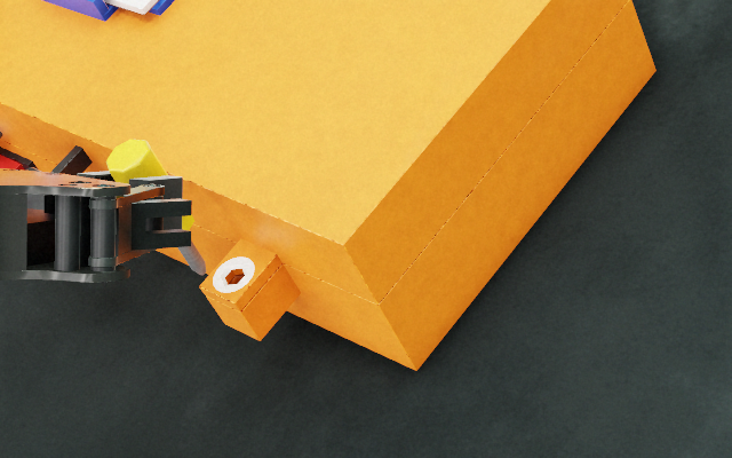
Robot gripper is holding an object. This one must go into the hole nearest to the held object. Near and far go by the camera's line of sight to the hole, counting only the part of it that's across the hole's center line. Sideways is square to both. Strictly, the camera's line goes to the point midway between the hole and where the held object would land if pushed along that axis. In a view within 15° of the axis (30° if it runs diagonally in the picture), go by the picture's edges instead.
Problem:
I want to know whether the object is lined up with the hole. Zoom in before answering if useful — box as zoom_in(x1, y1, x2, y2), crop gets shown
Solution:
zoom_in(160, 220, 280, 340)
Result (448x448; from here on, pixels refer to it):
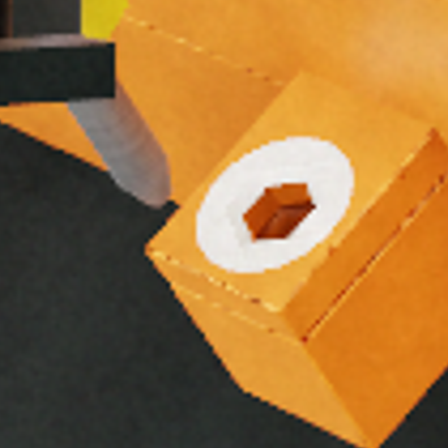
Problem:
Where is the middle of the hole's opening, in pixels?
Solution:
(273, 204)
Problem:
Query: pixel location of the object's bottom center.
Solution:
(161, 198)
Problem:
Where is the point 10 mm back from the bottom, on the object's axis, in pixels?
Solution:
(112, 123)
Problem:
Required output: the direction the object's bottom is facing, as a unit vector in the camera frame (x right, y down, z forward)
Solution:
[0.35, 0.66, 0.66]
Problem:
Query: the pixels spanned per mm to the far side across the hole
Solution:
7.6
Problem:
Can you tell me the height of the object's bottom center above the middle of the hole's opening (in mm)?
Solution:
7.1 mm
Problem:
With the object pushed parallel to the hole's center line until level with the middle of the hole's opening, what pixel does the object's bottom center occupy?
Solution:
(195, 248)
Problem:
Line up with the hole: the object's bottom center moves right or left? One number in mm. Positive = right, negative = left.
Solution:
+7.8
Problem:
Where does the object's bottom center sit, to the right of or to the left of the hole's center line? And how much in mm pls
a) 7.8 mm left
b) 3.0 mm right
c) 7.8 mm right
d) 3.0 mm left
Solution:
a
